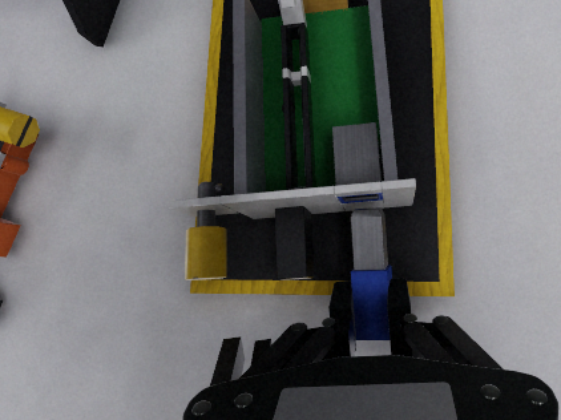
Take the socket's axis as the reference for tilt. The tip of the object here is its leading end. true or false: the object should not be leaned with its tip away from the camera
false
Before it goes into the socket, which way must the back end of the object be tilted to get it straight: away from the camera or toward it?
The back end must be tilted 13° toward the camera.
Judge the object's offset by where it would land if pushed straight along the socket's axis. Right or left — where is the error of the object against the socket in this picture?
Right
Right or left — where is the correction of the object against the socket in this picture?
Left
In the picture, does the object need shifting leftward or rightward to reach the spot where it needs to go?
It needs shifting leftward.
